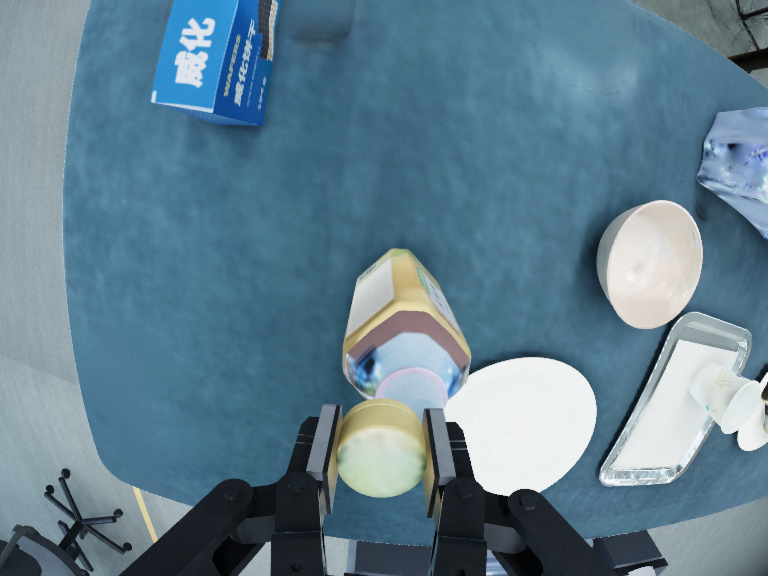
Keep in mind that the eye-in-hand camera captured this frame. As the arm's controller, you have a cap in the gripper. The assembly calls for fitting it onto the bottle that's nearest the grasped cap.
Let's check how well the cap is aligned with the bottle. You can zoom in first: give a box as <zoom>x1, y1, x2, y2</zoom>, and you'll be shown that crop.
<zoom>270, 320, 500, 550</zoom>
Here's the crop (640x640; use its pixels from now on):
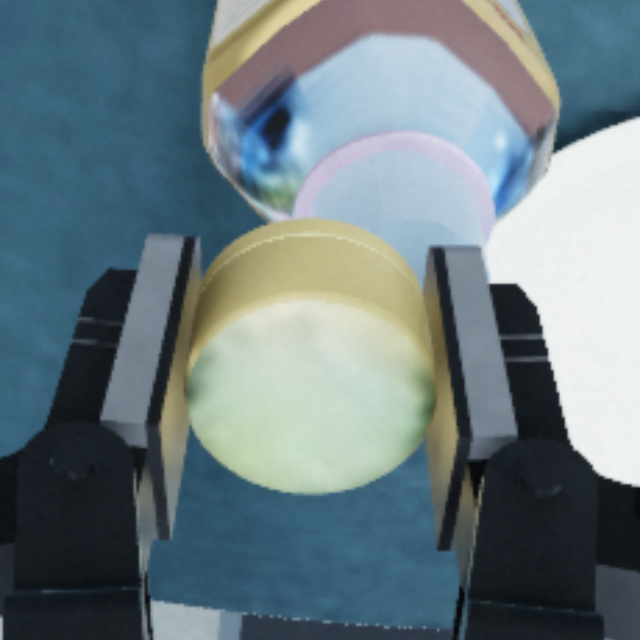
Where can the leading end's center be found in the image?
(310, 317)
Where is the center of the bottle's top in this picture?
(402, 291)
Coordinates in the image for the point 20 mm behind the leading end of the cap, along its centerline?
(309, 399)
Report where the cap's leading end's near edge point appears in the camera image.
(303, 216)
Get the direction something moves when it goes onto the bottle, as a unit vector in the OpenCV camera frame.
[0.01, -0.28, 0.96]
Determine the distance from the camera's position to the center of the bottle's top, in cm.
16.8 cm
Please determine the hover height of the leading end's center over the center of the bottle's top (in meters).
0.0132 m
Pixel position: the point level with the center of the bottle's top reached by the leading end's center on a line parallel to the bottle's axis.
(311, 263)
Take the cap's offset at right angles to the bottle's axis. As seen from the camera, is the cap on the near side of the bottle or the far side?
near
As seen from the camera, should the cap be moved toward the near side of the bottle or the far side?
far
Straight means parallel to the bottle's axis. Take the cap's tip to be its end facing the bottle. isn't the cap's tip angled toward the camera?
no
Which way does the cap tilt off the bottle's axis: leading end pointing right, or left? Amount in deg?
left, 1°
